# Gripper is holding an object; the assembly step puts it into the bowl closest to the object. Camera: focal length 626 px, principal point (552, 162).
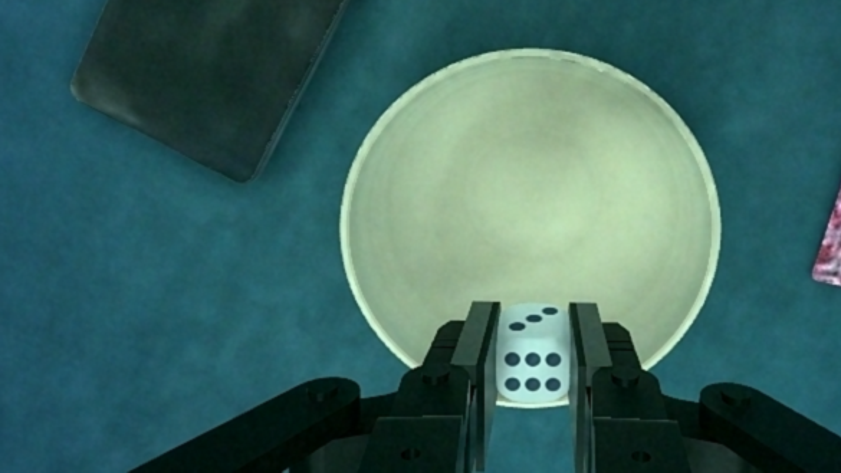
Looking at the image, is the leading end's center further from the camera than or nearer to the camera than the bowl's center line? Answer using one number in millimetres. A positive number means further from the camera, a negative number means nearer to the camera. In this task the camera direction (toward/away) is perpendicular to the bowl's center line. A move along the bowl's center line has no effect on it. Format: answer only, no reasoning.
12.0

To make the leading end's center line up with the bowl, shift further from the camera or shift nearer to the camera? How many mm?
12.0 mm nearer

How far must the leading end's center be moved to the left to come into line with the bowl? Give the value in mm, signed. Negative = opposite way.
1.3

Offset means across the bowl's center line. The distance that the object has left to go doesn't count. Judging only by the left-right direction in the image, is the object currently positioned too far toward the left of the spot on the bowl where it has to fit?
No

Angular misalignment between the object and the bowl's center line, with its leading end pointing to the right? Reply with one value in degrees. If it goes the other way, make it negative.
-1
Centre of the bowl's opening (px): (531, 241)
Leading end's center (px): (533, 332)
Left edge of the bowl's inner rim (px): (347, 237)
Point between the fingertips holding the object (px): (533, 351)
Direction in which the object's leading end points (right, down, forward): [-0.03, -0.26, 0.97]
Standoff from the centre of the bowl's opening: 33.1 mm
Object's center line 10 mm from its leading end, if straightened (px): (533, 352)
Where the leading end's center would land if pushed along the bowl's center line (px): (534, 278)
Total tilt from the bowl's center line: 1°
